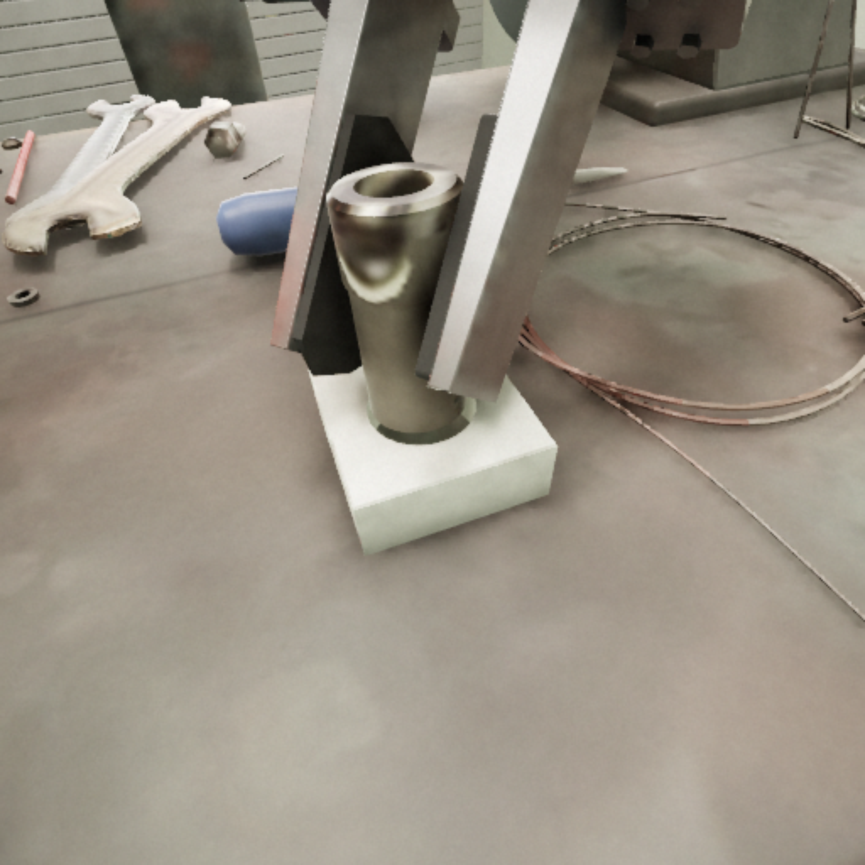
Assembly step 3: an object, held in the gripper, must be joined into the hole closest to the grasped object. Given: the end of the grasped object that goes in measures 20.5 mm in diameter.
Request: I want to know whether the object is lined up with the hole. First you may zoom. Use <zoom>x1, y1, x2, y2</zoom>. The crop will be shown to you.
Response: <zoom>170, 120, 610, 560</zoom>
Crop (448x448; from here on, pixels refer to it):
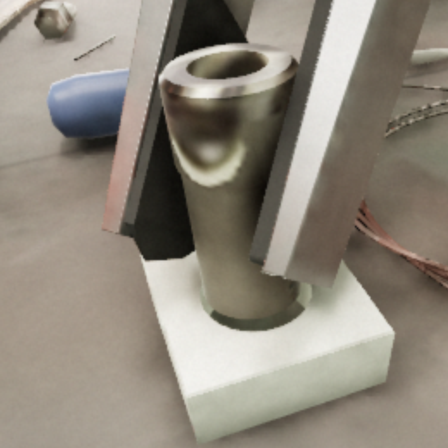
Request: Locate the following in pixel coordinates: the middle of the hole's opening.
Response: [255, 290]
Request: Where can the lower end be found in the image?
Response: [252, 285]
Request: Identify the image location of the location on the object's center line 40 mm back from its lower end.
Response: [228, 91]
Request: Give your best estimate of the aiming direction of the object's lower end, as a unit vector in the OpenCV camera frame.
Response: [0.08, 0.73, 0.68]
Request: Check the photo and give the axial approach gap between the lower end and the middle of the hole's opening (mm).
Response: 1.3 mm
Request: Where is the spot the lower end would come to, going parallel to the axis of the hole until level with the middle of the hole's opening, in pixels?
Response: [253, 290]
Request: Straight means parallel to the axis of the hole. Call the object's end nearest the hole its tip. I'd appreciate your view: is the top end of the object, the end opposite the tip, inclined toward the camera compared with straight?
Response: No
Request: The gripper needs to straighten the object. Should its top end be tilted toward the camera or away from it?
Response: toward
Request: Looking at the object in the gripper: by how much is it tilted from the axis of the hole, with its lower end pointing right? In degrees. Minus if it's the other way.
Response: 2
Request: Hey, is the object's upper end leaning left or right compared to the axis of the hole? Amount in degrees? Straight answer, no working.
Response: left, 2°
